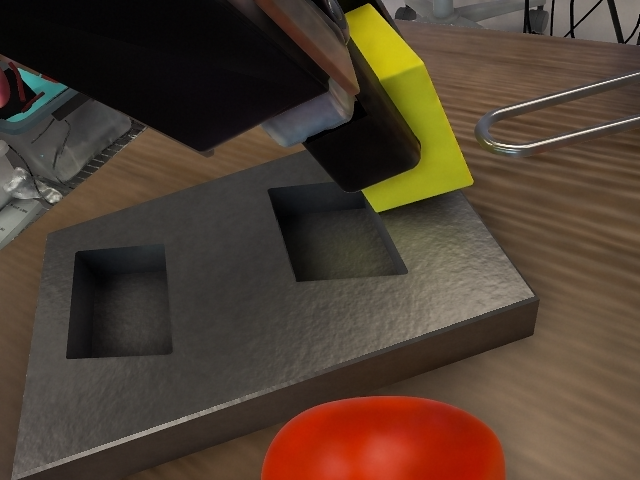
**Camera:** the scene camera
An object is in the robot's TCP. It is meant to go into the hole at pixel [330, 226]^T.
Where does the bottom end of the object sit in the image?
(399,160)
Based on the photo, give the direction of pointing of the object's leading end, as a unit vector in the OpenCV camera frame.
[0.47, 0.57, 0.67]
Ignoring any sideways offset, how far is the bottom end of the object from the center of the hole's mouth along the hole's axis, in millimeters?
4.9 mm
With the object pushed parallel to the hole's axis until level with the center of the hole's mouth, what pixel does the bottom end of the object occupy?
(400,173)
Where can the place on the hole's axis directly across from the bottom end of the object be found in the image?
(327,214)
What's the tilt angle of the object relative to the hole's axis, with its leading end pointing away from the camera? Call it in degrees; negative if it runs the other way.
1
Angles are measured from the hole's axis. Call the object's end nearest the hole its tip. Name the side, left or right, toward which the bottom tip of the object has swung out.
right
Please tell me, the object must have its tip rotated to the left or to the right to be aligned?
To the left.
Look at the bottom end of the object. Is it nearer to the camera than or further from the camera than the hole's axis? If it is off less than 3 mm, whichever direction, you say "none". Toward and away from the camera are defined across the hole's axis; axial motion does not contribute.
further
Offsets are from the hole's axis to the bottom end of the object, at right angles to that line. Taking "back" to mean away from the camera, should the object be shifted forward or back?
forward
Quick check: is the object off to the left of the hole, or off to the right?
It's off to the right.
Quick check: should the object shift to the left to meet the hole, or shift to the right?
It should shift to the left.
